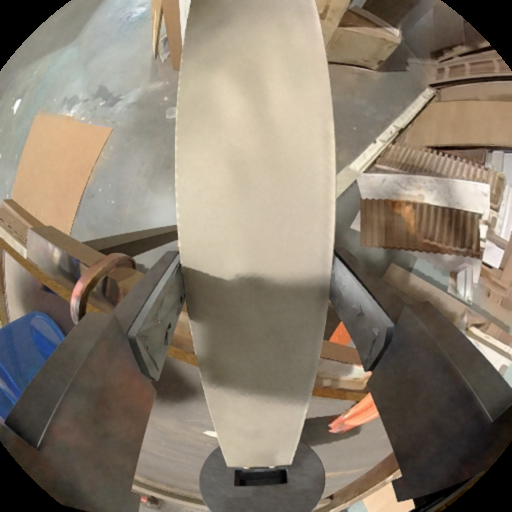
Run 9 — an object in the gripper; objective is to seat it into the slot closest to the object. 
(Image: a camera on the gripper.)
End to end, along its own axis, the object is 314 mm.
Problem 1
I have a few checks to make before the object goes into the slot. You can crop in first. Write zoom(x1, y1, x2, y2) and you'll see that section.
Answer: zoom(100, 272, 340, 512)
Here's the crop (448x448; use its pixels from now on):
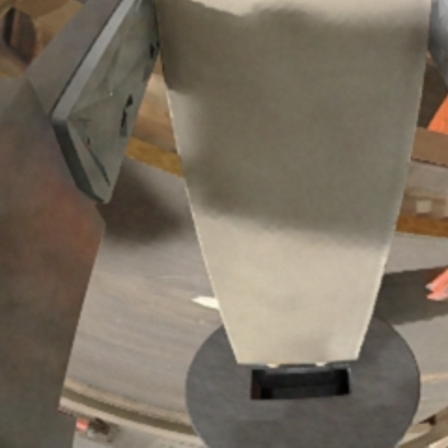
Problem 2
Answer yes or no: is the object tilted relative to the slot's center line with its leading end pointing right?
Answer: No
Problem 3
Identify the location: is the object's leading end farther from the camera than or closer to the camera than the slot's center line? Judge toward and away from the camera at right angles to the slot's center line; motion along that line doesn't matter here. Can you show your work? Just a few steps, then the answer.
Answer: Leading end at x=297, y=359, slot at x=300, y=383
Gap along the axis ≈ 46.4 mm
Pushed straight in, it lands at x=305, y=391
Its miss has a component of 8.6 px closer to the camera
Scale that way ≈ 1.58 px/mm
Offset = 8.6 / 1.58 = 5.4 mm
=> Closer
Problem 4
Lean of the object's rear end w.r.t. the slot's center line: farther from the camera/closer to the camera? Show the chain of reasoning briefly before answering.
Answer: If it were straight, the object would be seen about 25° from end-on
It's seen about 20° from end-on
Its rear end leans 25 - 20 = 5° closer to the camera, so its leading end points farther from the camera
=> Closer
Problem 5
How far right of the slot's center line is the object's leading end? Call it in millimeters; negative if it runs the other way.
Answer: 1.1
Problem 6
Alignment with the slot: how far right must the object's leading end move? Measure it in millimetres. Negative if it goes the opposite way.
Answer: -1.1
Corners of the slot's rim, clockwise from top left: x=251, y=369, x=348, y=363, x=353, y=393, x=250, y=400
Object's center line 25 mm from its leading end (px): x=297, y=339
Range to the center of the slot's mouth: 24.3 cm
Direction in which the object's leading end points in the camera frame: [0.01, 0.96, 0.26]
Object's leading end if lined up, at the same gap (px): x=292, y=349
